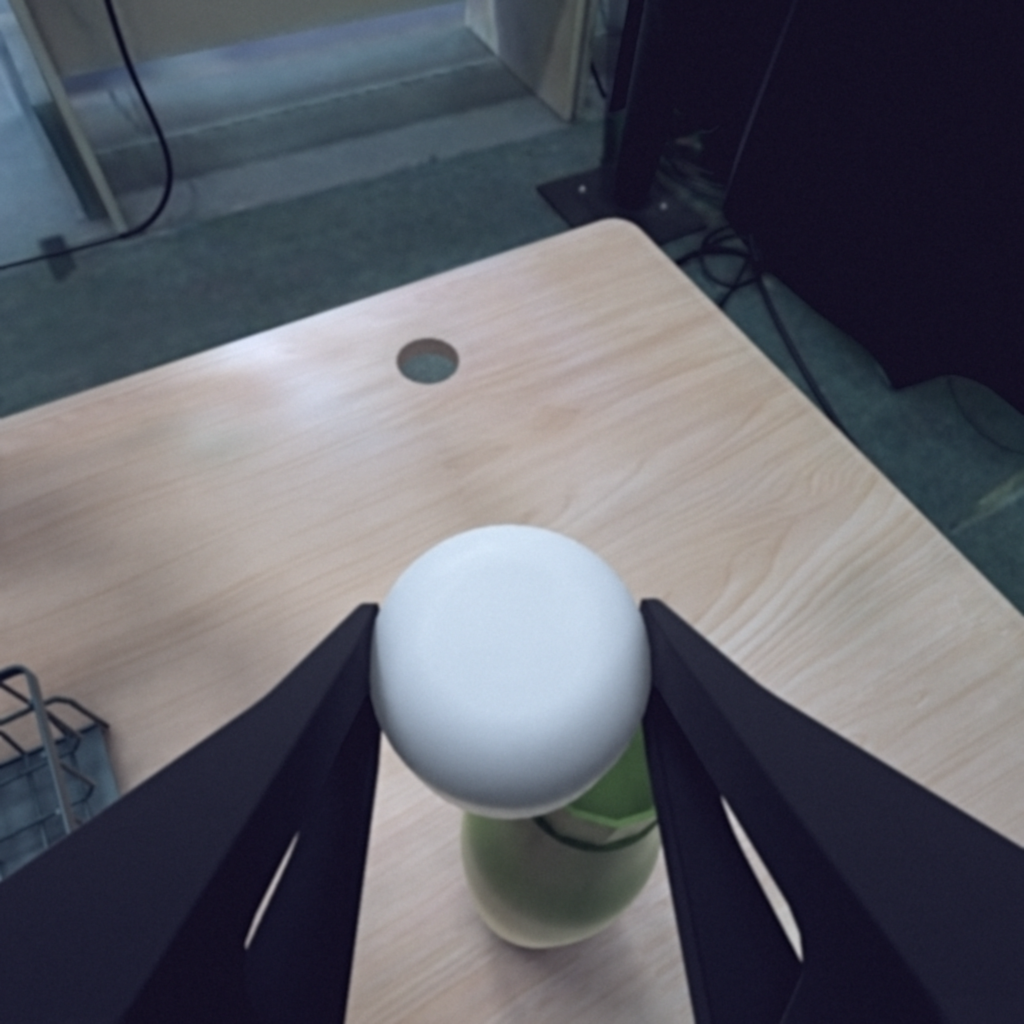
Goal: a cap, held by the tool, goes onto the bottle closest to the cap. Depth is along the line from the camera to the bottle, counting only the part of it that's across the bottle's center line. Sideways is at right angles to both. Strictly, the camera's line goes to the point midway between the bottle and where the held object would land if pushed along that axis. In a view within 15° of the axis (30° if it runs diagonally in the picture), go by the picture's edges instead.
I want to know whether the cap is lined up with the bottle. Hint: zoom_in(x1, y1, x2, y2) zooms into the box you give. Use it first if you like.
zoom_in(170, 404, 790, 1024)
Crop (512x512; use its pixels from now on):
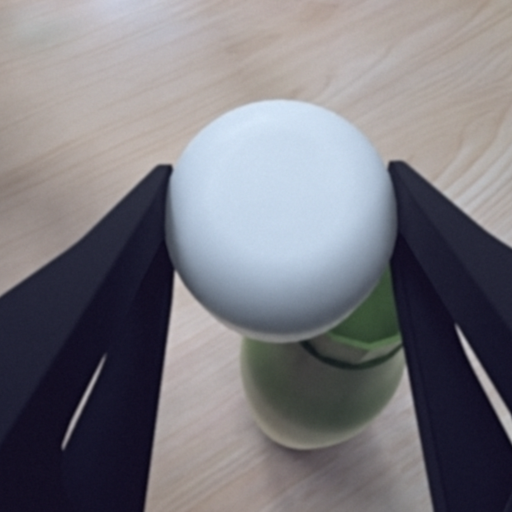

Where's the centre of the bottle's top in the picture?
[362, 273]

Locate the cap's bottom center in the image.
[279, 233]

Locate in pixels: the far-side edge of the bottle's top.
[384, 211]

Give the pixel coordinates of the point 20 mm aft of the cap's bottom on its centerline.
[281, 209]

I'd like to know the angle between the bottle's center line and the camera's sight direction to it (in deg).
18°

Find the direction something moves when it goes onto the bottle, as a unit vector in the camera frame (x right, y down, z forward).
[-0.05, 0.53, 0.85]

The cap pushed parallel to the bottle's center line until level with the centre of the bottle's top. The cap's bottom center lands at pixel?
[273, 276]

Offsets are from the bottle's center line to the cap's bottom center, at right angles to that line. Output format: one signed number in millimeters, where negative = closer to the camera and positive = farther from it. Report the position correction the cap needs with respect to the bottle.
10.3

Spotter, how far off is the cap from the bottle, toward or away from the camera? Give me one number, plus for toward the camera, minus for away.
+10.3 mm

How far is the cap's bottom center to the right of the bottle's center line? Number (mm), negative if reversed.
-21.5

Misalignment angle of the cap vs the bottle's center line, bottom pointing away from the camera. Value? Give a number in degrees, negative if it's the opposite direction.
6
